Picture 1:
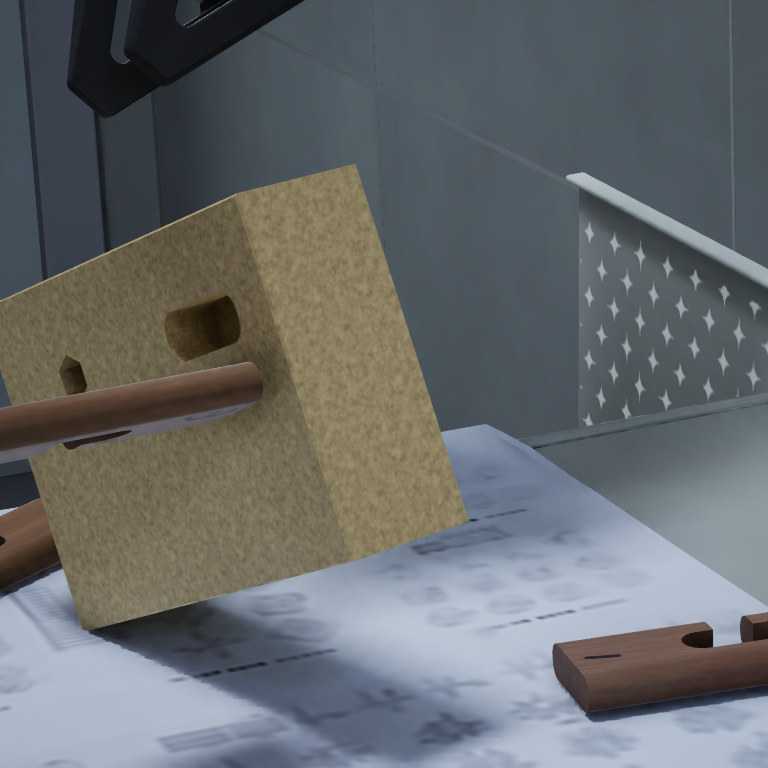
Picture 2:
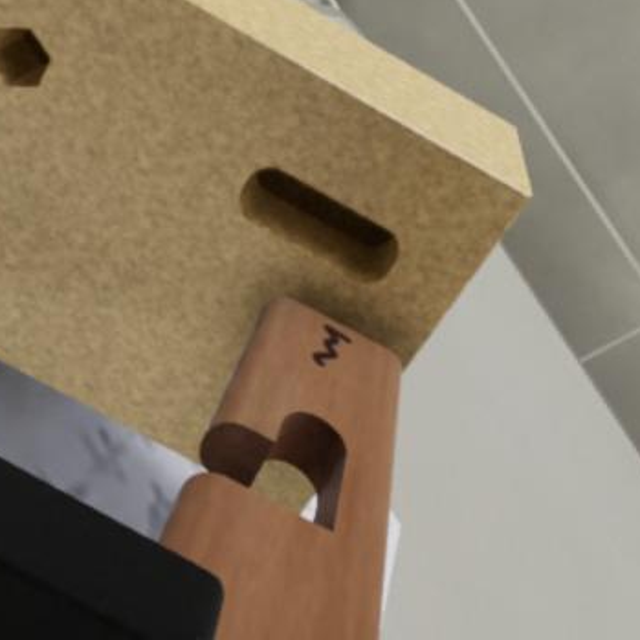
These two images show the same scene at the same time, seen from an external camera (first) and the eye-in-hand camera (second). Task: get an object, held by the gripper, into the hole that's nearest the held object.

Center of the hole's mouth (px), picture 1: (201, 327)
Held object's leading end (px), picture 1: (231, 392)
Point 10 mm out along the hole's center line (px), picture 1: (168, 336)
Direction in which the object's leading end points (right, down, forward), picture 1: [0.81, -0.16, 0.56]
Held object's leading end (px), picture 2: (330, 345)
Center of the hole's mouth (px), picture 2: (318, 226)
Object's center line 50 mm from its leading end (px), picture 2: (279, 541)
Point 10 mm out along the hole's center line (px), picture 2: (310, 252)
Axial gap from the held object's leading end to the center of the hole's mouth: 6.3 mm
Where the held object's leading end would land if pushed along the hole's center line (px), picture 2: (334, 326)
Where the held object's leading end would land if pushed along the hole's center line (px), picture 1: (252, 385)
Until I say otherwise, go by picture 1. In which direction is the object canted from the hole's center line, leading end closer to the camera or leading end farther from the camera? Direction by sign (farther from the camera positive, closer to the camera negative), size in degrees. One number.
-3
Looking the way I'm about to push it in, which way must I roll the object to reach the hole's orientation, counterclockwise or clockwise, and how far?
Clockwise, 3°.
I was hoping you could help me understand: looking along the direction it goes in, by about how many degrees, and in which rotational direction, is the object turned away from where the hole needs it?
3° counterclockwise
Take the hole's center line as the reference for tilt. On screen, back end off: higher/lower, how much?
Higher, 5°
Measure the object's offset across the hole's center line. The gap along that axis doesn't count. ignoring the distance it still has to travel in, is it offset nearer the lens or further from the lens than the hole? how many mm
nearer the lens, 13.6 mm
